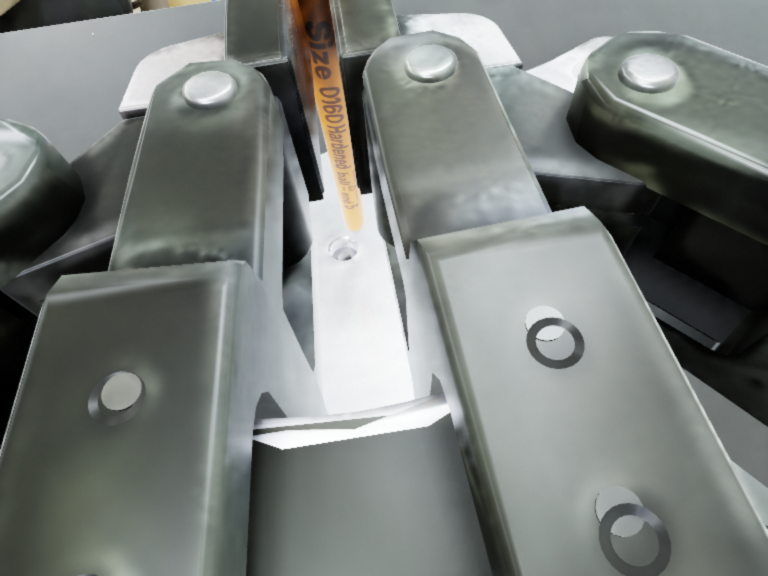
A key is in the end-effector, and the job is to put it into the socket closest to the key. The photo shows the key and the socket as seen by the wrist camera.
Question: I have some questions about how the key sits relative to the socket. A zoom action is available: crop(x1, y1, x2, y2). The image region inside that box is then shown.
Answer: crop(290, 140, 440, 290)
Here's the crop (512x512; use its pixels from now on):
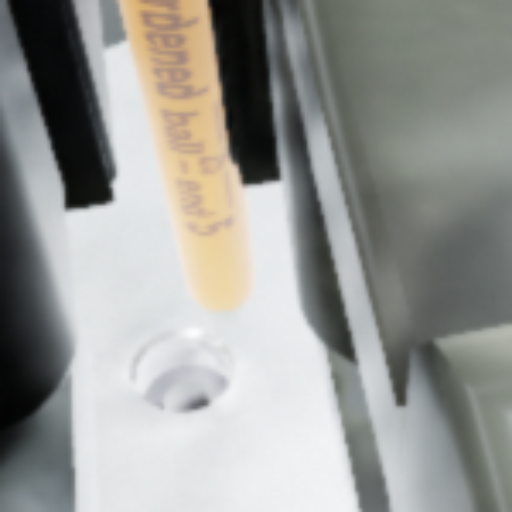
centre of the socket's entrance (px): (182,370)
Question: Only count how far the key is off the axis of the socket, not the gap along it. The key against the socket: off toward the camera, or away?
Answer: toward the camera
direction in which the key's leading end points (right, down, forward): [0.00, 0.21, 0.98]
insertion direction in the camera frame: [0.05, 0.54, 0.84]
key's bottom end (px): (226,312)
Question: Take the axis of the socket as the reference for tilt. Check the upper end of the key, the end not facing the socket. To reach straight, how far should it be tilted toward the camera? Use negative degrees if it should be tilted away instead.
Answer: -21°
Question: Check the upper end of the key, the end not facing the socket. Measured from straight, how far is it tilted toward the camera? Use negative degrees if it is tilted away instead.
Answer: 21°
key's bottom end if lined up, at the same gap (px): (168,293)
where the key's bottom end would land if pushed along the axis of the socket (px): (238,388)
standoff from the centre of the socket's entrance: 14.6 mm
